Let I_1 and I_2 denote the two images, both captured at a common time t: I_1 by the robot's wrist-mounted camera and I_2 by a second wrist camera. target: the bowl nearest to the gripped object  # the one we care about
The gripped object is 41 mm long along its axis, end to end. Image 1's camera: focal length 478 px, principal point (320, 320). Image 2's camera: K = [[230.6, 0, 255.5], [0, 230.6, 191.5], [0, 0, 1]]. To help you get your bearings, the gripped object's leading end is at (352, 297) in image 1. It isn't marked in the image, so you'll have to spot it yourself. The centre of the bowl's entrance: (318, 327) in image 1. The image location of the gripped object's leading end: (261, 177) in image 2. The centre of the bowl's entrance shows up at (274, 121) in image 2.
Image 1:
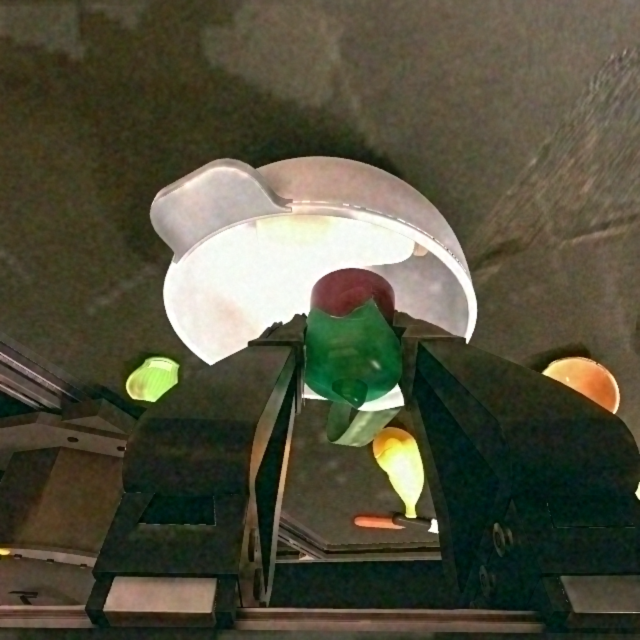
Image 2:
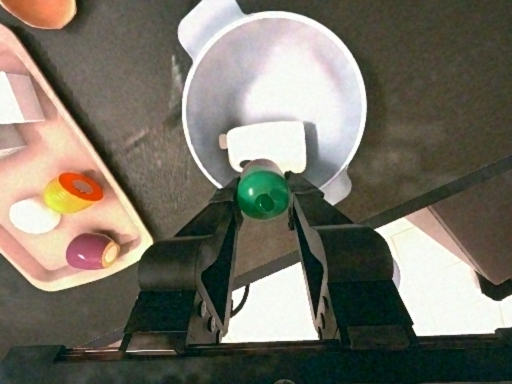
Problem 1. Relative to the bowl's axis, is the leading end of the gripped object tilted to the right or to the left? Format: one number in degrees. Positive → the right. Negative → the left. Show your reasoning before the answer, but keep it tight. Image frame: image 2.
Leading end at (261, 177)
30 mm back along its center line: (263, 198)
If it were straight, that would be at (263, 193)
The difference has a component of 0.4 px to the right
At about 1.85 px/mm, that's 0.4 / 1.85 = 0.2 mm
Its tail end leans asin(0.2 / 30) = 0° that way
=> 0
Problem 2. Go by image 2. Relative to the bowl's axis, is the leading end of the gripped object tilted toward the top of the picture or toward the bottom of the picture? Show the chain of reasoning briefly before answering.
Leading end at (261, 177)
30 mm back along its center line: (263, 198)
If it were straight, that would be at (263, 193)
The difference has a component of 4.7 px toward the bottom of the picture
At about 1.73 px/mm, that's 4.7 / 1.73 = 2.7 mm
Its tail end leans asin(2.7 / 30) = 5° that way, so its leading end points toward the top of the picture
=> Up
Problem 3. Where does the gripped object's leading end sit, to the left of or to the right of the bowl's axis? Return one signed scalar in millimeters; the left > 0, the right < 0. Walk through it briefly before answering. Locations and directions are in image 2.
Leading end at (261, 177), bowl at (274, 121)
Gap along the axis ≈ 12.4 mm
Pushed straight in, it lands at (261, 172)
Its miss has a component of 12.4 px to the left
Scale that way ≈ 1.46 px/mm
Offset = 12.4 / 1.46 = 8.5 mm
=> 8.5
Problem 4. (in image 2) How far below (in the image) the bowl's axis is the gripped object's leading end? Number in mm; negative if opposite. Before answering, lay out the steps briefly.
Leading end at (261, 177), bowl at (274, 121)
Gap along the axis ≈ 12.4 mm
Pushed straight in, it lands at (261, 172)
Its miss has a component of 51.4 px toward the bottom of the picture
Scale that way ≈ 1.47 px/mm
Offset = 51.4 / 1.47 = 35.0 mm
=> 35.0
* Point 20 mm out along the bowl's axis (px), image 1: (315, 370)
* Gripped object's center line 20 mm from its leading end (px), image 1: (351, 345)
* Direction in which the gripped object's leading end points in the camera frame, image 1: [0.06, -0.74, 0.67]
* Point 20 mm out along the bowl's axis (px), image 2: (277, 123)
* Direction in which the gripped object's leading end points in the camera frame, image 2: [-0.01, -0.43, 0.90]
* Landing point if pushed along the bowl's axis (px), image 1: (352, 269)
